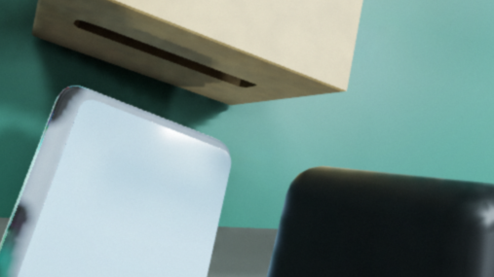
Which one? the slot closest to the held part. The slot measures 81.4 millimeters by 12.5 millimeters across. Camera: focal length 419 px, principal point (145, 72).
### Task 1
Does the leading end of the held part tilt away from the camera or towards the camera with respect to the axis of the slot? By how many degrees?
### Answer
away, 8 degrees

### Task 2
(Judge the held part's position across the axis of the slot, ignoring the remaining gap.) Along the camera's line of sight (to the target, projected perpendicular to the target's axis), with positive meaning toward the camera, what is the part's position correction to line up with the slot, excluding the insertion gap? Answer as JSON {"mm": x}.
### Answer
{"mm": 4.1}

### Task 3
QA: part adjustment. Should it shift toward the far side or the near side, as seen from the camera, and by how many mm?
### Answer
Near side, 4.1 mm
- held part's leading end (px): (151, 114)
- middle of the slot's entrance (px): (167, 56)
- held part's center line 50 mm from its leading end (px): (114, 238)
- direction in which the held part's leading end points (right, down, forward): [0.28, -0.89, 0.35]
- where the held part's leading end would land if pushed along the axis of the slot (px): (167, 58)
